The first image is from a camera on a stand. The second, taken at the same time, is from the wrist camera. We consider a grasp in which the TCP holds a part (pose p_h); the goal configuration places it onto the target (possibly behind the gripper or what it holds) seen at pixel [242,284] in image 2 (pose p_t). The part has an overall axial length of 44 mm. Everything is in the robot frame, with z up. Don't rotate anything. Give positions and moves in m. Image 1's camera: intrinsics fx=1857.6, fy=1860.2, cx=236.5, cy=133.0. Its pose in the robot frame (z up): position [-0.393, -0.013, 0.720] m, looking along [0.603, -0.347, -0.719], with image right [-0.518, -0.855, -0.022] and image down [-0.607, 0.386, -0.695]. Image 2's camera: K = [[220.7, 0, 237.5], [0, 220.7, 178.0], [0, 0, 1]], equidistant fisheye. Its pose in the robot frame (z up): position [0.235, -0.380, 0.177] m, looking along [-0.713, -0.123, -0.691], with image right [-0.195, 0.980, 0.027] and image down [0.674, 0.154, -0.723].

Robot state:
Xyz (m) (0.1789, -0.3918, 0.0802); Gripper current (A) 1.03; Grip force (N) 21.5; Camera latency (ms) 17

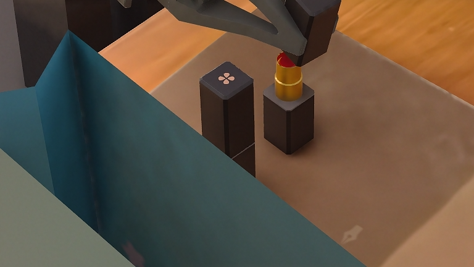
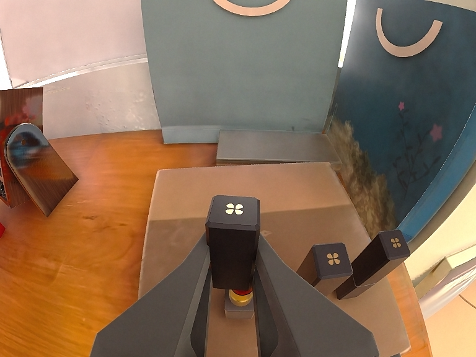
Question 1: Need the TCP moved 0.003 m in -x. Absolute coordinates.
(0.1759, -0.3918, 0.0802)
